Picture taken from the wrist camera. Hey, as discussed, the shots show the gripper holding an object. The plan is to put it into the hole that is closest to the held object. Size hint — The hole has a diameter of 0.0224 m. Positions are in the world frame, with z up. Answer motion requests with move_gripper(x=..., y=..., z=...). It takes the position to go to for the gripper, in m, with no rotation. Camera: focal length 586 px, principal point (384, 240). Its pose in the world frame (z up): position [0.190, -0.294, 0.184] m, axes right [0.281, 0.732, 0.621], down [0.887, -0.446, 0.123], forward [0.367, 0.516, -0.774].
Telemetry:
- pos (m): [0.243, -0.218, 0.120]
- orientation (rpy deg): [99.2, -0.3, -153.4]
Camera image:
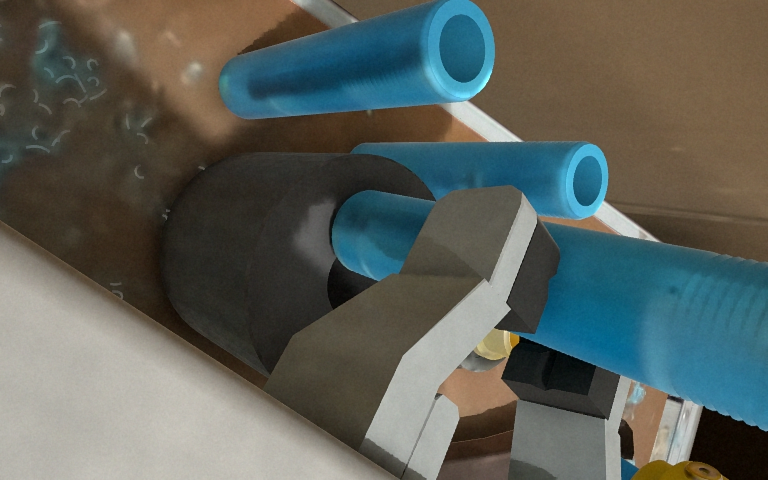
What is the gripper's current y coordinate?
-0.218

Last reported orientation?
[99.2, -0.3, -153.4]
